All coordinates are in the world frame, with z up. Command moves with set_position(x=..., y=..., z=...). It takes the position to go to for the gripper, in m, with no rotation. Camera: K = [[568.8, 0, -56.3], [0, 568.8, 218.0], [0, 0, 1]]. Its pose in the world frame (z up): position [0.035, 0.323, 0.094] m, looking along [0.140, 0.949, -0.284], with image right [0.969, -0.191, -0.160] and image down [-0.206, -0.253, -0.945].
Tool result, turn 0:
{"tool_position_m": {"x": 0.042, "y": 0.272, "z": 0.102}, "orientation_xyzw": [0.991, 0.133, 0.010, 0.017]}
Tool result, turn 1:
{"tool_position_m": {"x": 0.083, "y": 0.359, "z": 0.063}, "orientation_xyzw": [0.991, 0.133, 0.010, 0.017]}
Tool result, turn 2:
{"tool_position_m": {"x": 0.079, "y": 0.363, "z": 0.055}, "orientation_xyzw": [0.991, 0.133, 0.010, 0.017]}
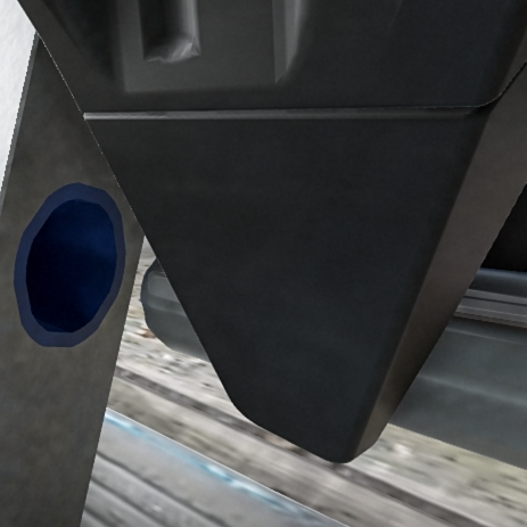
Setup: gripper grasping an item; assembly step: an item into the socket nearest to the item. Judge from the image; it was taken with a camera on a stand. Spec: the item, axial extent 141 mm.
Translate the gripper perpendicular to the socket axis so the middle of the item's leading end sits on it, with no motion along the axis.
set_position(x=0.075, y=0.361, z=0.057)

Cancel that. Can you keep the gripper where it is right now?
set_position(x=0.079, y=0.363, z=0.055)

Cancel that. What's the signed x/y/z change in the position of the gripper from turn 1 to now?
{"x": -0.004, "y": 0.004, "z": -0.008}
